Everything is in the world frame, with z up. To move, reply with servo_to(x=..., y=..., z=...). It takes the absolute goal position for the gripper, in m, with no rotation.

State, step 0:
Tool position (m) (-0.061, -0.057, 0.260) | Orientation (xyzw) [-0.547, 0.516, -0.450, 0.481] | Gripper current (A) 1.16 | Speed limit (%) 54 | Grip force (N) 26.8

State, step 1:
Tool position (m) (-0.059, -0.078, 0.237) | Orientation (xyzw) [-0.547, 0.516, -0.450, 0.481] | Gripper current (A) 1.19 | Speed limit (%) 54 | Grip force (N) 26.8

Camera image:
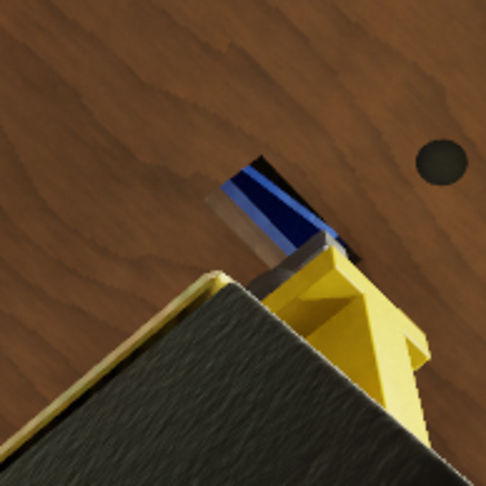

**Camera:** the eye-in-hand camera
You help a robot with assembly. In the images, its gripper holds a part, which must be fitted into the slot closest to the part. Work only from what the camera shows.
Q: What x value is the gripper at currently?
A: -0.059 m
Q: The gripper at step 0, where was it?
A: (-0.061, -0.057, 0.260)
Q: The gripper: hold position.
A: servo_to(x=-0.059, y=-0.078, z=0.237)
